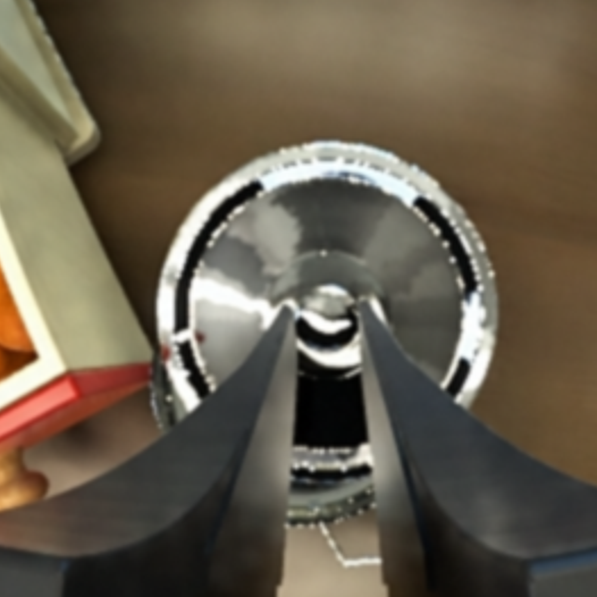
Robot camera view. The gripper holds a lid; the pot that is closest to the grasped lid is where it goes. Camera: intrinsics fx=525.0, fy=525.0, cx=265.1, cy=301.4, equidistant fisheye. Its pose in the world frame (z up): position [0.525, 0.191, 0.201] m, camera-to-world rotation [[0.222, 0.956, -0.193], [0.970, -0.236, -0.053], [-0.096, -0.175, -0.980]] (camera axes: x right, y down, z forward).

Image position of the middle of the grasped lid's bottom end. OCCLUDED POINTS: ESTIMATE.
(327, 316)

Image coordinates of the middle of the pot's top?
(299, 376)

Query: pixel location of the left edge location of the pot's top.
(149, 375)

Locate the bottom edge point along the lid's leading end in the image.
(328, 457)

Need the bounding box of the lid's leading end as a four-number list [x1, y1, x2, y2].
[183, 170, 470, 457]

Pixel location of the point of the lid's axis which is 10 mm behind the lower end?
(326, 319)

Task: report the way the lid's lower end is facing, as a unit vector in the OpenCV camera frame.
[0.13, -0.05, 0.99]

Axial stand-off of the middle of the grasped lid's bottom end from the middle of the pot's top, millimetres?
Unclear from nearly end-on: roughly 17 to 35 mm. A side view would help.

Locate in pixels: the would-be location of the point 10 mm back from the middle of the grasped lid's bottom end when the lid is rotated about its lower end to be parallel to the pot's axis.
(327, 311)

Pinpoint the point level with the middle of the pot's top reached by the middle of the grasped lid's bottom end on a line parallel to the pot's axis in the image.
(325, 327)

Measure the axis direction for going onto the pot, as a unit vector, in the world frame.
[0.00, 0.00, -1.00]

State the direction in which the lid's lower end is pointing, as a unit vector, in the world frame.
[-0.21, 0.09, -0.97]

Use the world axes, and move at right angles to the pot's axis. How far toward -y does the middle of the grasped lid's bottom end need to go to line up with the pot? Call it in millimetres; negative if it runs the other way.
+12.2

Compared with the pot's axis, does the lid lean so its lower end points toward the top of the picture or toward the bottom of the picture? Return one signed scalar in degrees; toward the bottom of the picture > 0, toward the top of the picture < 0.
-13

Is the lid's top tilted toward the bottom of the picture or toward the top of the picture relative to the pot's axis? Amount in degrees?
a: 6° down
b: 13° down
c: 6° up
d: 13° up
b

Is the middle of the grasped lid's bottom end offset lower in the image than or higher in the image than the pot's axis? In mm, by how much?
15.9 mm higher

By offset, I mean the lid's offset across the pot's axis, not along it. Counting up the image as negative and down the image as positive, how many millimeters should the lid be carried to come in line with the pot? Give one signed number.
+15.9 mm

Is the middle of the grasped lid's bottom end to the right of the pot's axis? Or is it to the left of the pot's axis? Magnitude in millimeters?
8.9 mm right

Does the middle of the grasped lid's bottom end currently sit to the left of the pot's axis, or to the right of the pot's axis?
Right
